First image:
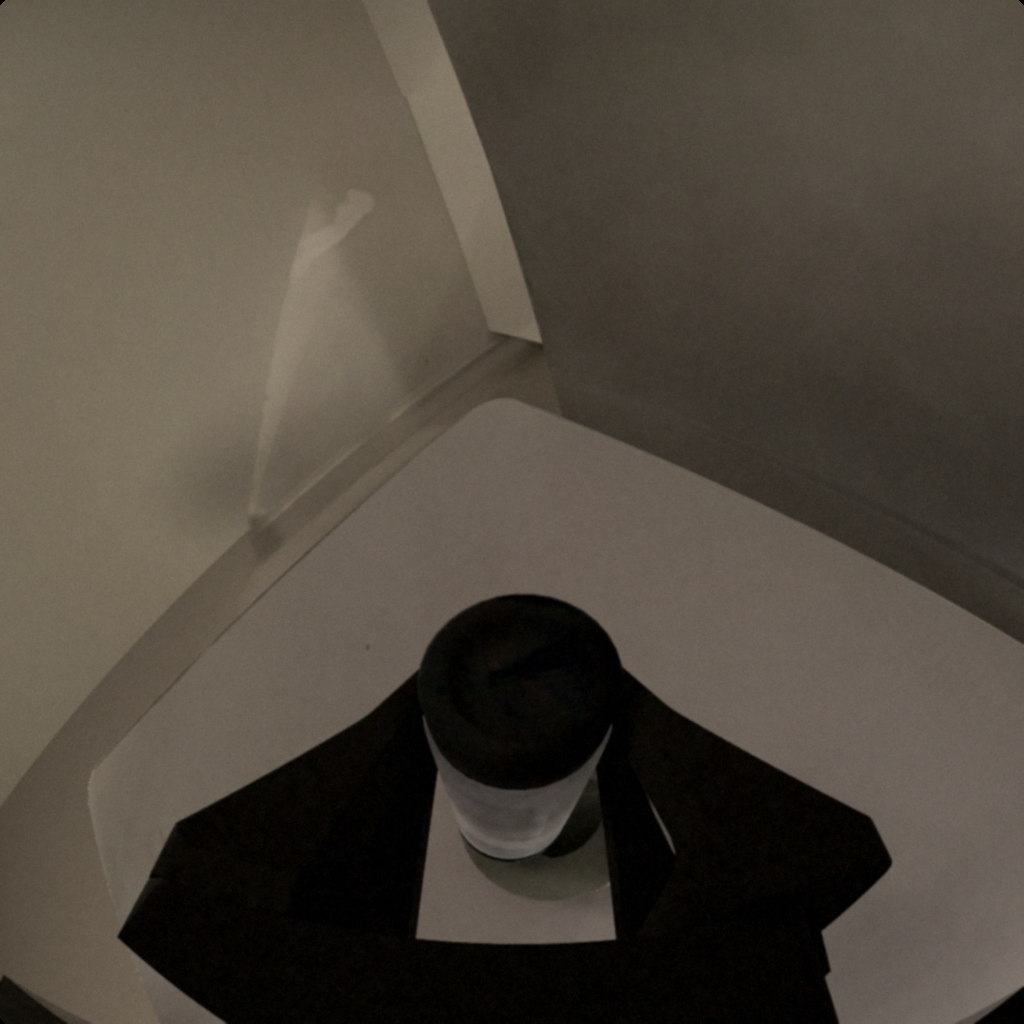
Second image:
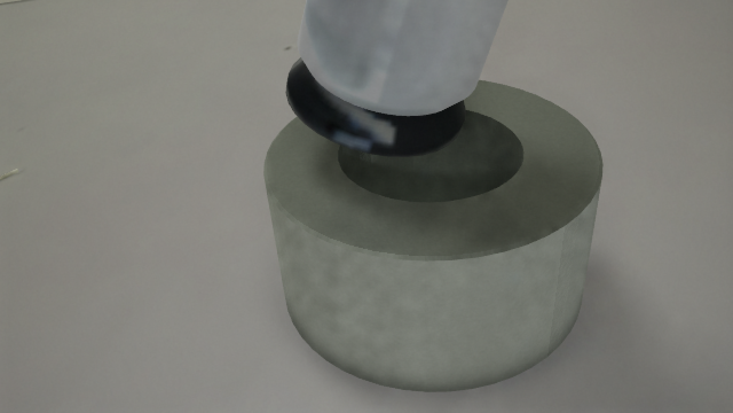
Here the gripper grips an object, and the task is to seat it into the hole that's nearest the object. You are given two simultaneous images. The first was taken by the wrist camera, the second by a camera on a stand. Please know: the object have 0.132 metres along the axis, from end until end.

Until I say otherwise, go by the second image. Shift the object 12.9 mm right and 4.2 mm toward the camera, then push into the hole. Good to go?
No. Swing the object's back end 15 degrees left and 5 degrees away from the camera, pivoting on its leading end. Then make that move, and slide it straight in.
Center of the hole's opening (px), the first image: (549, 807)
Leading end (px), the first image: (510, 812)
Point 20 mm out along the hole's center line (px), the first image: (538, 802)
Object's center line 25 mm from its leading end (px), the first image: (508, 800)
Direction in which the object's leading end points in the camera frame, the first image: [0.02, 0.71, 0.71]
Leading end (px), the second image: (375, 102)
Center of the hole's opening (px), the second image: (429, 150)
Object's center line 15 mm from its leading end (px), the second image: (388, 47)
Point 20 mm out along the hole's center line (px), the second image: (428, 76)
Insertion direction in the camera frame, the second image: [0.06, 0.80, 0.59]
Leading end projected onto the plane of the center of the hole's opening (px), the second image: (377, 143)
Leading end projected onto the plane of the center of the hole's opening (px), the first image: (518, 815)
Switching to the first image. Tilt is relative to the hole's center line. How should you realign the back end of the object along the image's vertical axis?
Tilt it down
